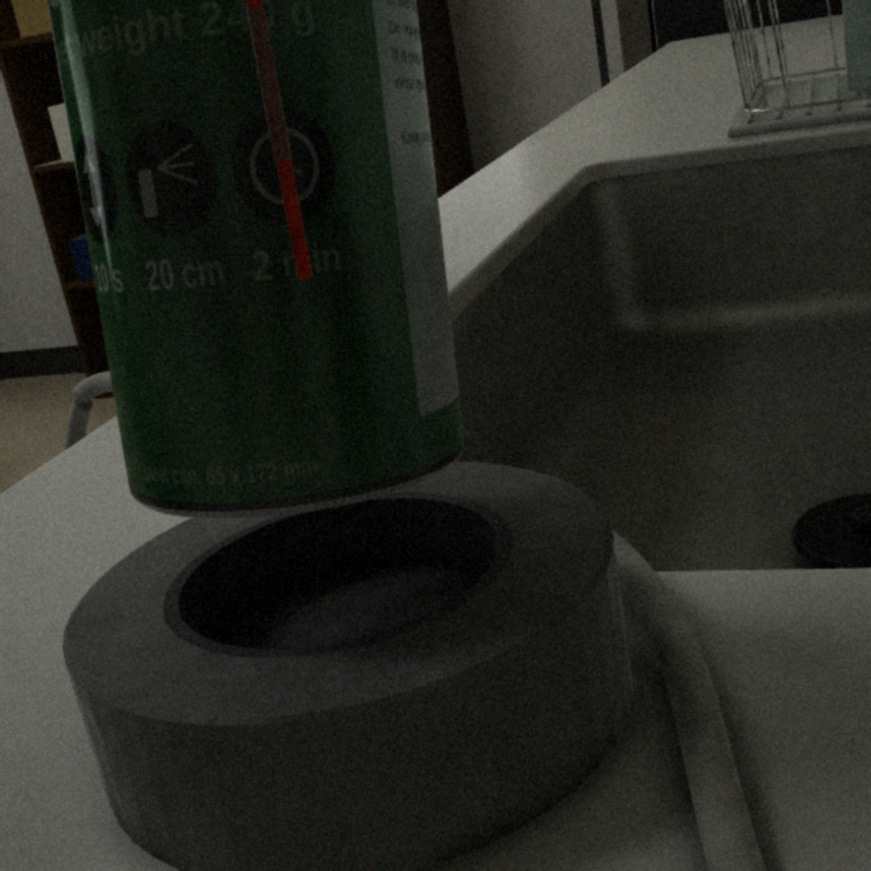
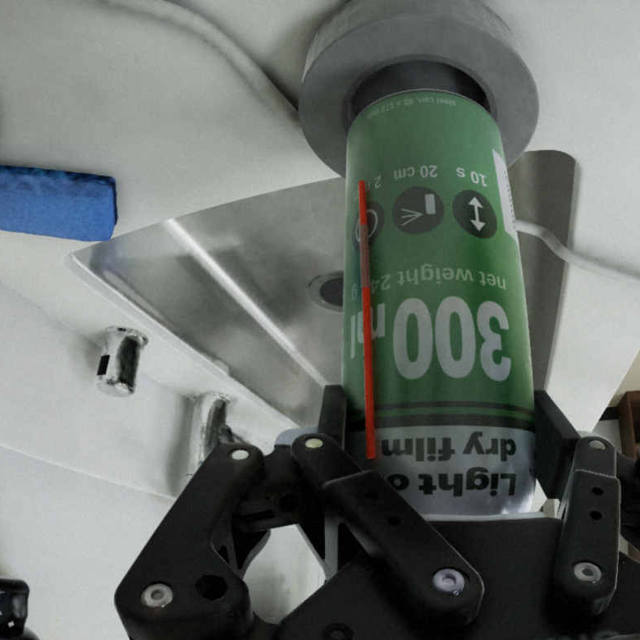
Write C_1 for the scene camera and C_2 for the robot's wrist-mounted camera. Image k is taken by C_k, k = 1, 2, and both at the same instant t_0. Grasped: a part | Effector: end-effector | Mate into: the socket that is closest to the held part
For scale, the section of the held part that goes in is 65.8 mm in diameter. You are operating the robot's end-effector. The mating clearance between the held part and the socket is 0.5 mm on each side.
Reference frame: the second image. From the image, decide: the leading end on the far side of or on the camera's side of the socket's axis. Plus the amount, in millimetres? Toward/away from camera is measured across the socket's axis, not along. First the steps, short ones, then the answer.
The second image: leading end at (423, 139), socket at (419, 118)
The first image: leading end at (301, 475), socket at (338, 564)
Let g be the gap along the axis, d the offset away from the second image's camera, and s the offset to the right in the second image
s ≈ 0.8 mm
In the second image it looks 9.7 mm out along the axis: 0.61 g + 0.79 d = 9.7
In the first image it looks 18.8 mm out along the axis: 0.91 g + 0.34 d + 0.23 s = 18.8
Solving: g = 22.3 mm, d = -4.9 mm
Answer: camera's side, 4.9 mm
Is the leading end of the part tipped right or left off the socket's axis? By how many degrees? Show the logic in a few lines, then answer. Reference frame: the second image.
Leading end at (423, 139)
50 mm back along its center line: (430, 236)
If it were straight, that would be at (429, 225)
The difference has a component of 0.5 px right
At about 2.65 px/mm, that's 0.5 / 2.65 = 0.2 mm
Its rear end leans asin(0.2 / 50) = 0° that way
Answer: 0°
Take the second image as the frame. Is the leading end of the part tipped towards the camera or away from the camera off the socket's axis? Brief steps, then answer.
If it were straight, the part would be seen about 40° from end-on
It's seen about 48° from end-on
Its rear end leans 48 - 40 = 8° away from the camera, so its leading end points towards the camera
Answer: towards
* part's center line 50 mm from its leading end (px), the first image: (265, 221)
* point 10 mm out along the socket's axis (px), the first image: (328, 521)
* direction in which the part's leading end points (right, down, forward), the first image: [0.11, 0.97, 0.21]
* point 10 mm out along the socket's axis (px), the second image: (420, 131)
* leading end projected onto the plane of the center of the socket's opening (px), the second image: (420, 110)
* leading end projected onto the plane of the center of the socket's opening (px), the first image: (323, 575)
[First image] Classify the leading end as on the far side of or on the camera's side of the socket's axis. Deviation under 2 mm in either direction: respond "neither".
camera's side
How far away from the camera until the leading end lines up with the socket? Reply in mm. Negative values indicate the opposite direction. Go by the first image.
+3.6
